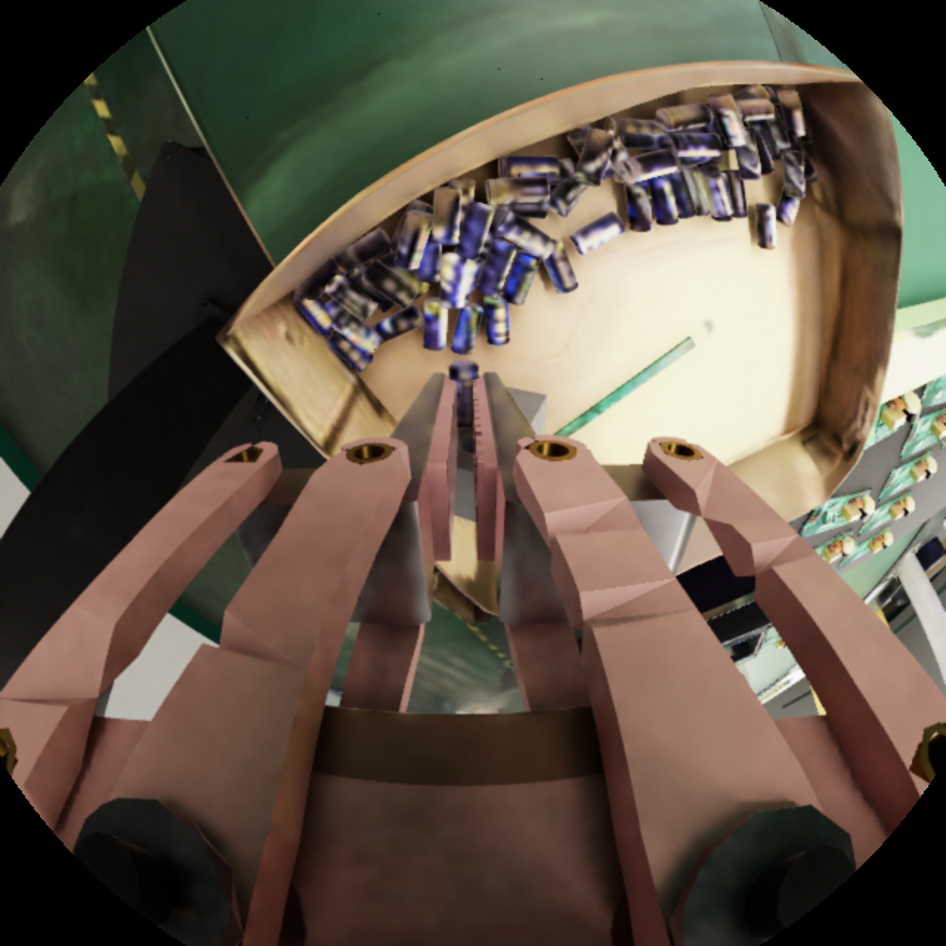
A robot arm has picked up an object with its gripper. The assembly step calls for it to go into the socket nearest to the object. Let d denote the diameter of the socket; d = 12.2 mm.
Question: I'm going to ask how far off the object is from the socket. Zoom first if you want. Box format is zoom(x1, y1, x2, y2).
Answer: zoom(370, 320, 530, 480)
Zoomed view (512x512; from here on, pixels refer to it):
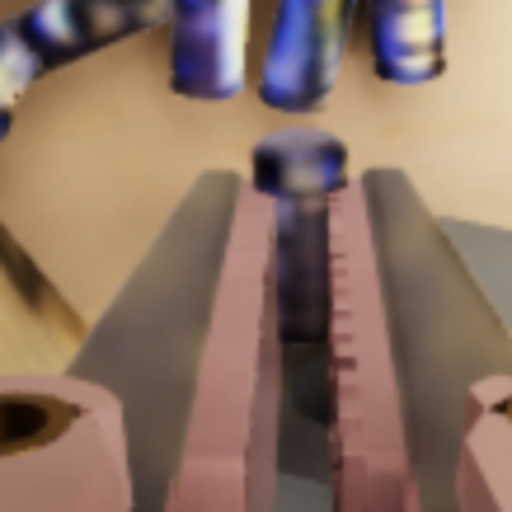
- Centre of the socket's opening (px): (351, 388)
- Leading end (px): (305, 329)
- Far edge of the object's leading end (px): (304, 309)
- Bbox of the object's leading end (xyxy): [260, 309, 350, 350]
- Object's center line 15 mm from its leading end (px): (299, 175)
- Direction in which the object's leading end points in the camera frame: [0.02, 0.83, 0.56]
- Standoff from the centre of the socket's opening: 7.1 mm
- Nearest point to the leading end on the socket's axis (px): (348, 327)
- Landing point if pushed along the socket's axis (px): (309, 390)
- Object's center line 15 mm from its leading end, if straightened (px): (295, 186)

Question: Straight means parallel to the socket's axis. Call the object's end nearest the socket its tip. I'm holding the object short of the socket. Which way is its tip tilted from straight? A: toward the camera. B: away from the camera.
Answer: A

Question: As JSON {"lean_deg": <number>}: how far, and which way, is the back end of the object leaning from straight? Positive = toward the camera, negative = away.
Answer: {"lean_deg": -9}

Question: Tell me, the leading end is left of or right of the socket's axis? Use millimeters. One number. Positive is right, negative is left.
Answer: -4.0
